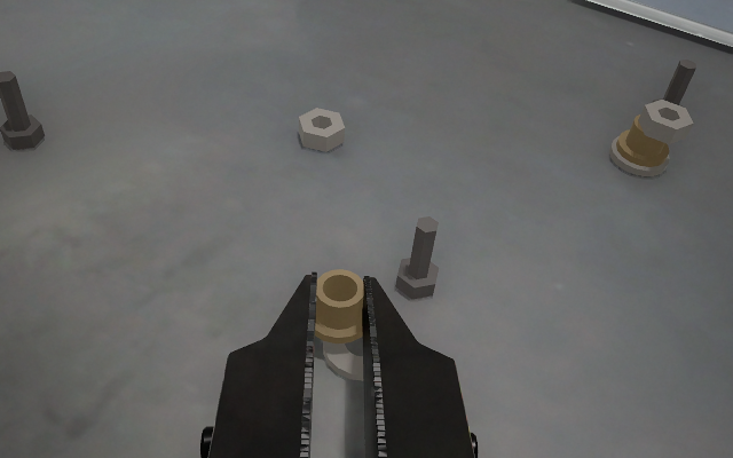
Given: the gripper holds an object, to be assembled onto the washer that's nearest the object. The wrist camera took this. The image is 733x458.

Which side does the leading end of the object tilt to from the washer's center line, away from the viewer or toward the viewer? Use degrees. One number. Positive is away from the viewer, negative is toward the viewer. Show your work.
Leading end at (338,316)
10 mm back along its center line: (340,284)
If it were straight, that would be at (341,285)
The difference has a component of 0.6 px away from the viewer
At about 3.91 px/mm, that's 0.6 / 3.91 = 0.2 mm
Its top leans asin(0.2 / 10) = 1° that way, so its leading end points toward the viewer
Answer: -1

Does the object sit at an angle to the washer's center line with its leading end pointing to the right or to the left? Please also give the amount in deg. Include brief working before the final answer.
Leading end at (338,316)
10 mm back along its center line: (340,284)
If it were straight, that would be at (341,285)
The difference has a component of 0.9 px to the left
At about 5.08 px/mm, that's 0.9 / 5.08 = 0.2 mm
Its top leans asin(0.2 / 10) = 1° that way, so its leading end points to the right
Answer: 1 degree right

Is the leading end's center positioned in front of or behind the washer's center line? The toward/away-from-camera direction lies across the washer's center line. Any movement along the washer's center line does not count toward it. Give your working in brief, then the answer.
Leading end at (338,316), washer at (361,342)
Gap along the axis ≈ 3.5 mm
Pushed straight on, it lands at (337,326)
Its miss has a component of 13.5 px away from the viewer
Scale that way ≈ 3.91 px/mm
Offset = 13.5 / 3.91 = 3.5 mm
Answer: behind

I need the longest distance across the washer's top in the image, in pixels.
77

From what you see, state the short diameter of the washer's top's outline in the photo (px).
63

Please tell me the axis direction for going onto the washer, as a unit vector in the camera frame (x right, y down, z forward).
[-0.08, 0.70, 0.71]

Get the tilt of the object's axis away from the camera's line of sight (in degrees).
38

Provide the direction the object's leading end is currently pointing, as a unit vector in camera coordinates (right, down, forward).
[-0.06, 0.71, 0.70]

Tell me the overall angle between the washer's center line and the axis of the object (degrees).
1
